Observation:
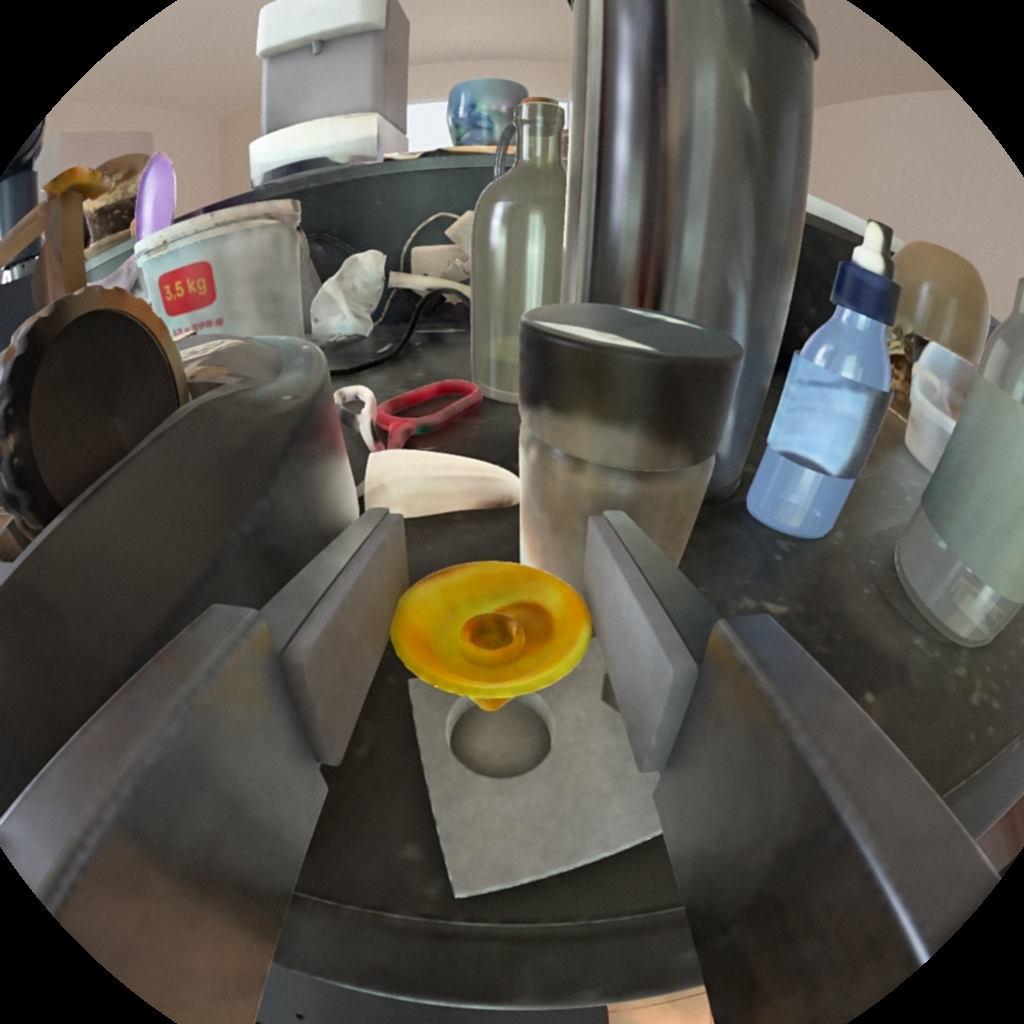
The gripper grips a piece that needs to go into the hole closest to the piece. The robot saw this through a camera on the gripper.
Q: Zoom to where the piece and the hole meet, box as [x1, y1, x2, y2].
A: [370, 570, 620, 820]
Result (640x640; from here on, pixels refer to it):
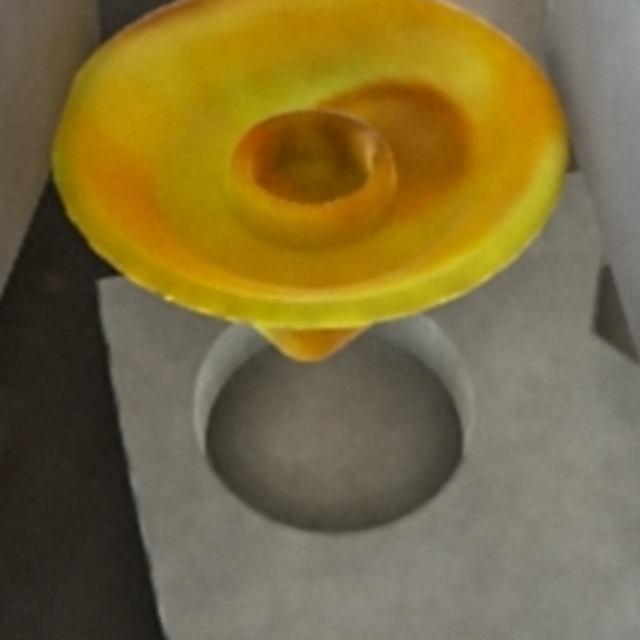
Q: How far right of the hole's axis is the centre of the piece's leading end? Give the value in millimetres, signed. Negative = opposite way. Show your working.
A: Bottom at (312, 272), hole at (333, 403)
Gap along the axis ≈ 18.6 mm
Pushed straight in, it lands at (315, 365)
Its miss has a component of 17.0 px left
Scale that way ≈ 10.64 px/mm
Offset = 17.0 / 10.64 = 1.6 mm
Answer: -1.6
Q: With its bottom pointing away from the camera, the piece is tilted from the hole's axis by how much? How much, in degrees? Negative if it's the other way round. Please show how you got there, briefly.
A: If it were straight, the piece would be seen about 29° from end-on
It's seen about 41° from end-on
Its rear end leans 41 - 29 = 12° away from the camera, so its bottom points towards the camera
Answer: -12
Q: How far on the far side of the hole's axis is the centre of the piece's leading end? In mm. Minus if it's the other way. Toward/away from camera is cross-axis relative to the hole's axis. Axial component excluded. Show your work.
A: Bottom at (312, 272), hole at (333, 403)
Gap along the axis ≈ 18.6 mm
Pushed straight in, it lands at (315, 365)
Its miss has a component of 38.2 px away from the camera
Scale that way ≈ 9.37 px/mm
Offset = 38.2 / 9.37 = 4.1 mm
Answer: 4.1
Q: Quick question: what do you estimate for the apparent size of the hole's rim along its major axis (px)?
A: 280 px
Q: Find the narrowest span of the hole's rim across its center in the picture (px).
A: 247 px
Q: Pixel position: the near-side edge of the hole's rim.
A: (338, 534)
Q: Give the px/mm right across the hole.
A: 10.8
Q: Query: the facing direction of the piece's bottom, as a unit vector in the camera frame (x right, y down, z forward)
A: [-0.02, 0.89, 0.45]
